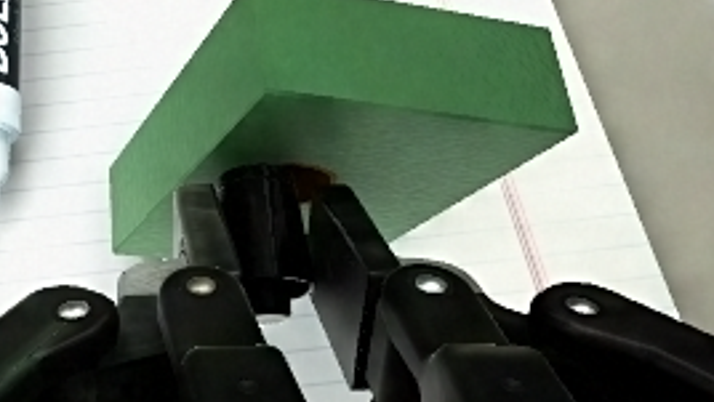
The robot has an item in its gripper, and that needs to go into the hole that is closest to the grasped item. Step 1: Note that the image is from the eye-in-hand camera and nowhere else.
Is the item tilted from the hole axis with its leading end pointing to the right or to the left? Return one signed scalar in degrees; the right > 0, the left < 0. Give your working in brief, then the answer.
Leading end at (254, 178)
20 mm back along its center line: (263, 276)
If it were straight, that would be at (266, 276)
The difference has a component of 2.4 px to the left
At about 5.45 px/mm, that's 2.4 / 5.45 = 0.4 mm
Its back end leans asin(0.4 / 20) = 1° that way, so its leading end points to the right
=> 1

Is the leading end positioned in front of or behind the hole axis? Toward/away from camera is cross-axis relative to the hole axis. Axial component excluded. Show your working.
Leading end at (254, 178), hole at (276, 188)
Gap along the axis ≈ 2.1 mm
Pushed straight in, it lands at (253, 168)
Its miss has a component of 22.2 px toward the viewer
Scale that way ≈ 1.99 px/mm
Offset = 22.2 / 1.99 = 11.2 mm
=> In front

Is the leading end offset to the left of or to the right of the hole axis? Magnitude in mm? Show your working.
Leading end at (254, 178), hole at (276, 188)
Gap along the axis ≈ 2.1 mm
Pushed straight in, it lands at (253, 168)
Its miss has a component of 20.5 px to the left
Scale that way ≈ 5.05 px/mm
Offset = 20.5 / 5.05 = 4.1 mm
=> 4.1 mm left

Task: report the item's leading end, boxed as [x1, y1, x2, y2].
[216, 162, 294, 192]

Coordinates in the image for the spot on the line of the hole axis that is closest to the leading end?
(278, 197)
